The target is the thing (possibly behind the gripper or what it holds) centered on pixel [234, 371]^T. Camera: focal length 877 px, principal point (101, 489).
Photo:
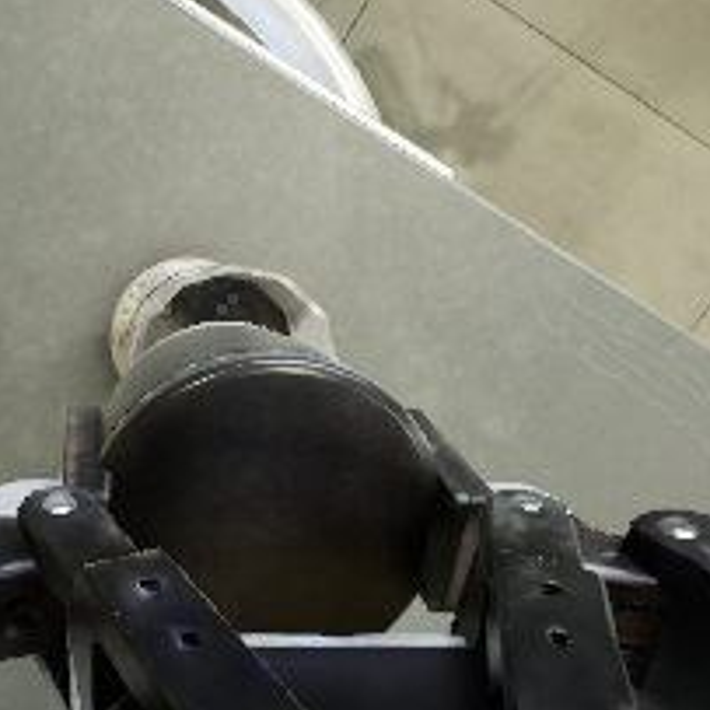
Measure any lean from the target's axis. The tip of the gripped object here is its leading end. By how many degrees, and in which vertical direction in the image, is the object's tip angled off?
9° up
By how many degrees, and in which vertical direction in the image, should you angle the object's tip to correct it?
9° down
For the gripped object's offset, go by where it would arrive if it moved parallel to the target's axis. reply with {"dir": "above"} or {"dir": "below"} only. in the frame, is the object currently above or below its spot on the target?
{"dir": "below"}
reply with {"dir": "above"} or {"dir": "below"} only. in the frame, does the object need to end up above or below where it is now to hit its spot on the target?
{"dir": "above"}
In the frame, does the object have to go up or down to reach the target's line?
It has to go up in the frame.
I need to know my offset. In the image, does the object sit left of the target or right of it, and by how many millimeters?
Left of it, 5.5 mm
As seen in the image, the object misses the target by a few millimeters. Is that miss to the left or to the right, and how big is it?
To the left, 5.5 mm
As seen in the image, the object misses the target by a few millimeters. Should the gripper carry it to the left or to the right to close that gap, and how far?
To the right, 5.5 mm
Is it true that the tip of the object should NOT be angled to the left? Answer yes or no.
yes
